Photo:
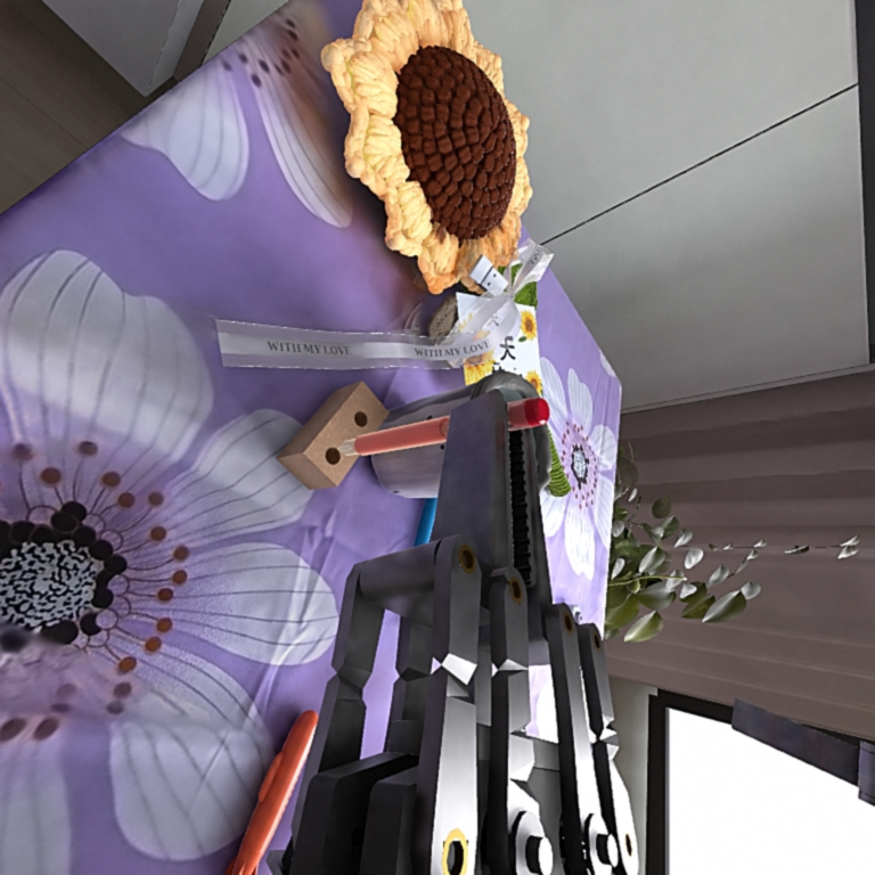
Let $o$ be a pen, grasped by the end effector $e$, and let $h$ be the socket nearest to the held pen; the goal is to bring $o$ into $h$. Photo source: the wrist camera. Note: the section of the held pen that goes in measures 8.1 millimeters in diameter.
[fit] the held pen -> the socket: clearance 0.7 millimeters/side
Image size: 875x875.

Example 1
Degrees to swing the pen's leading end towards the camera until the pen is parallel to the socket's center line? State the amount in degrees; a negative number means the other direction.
0.0
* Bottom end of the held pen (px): [339, 449]
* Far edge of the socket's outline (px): [340, 454]
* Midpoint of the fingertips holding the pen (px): [490, 424]
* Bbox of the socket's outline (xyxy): [325, 447, 340, 464]
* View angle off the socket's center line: 33.5 deg
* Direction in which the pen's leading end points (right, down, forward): [-0.73, 0.13, 0.67]
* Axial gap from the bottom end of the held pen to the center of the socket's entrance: 0.0045 m
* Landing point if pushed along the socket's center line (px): [334, 450]
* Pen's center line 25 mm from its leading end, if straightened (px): [367, 443]
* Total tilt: 0.7 deg
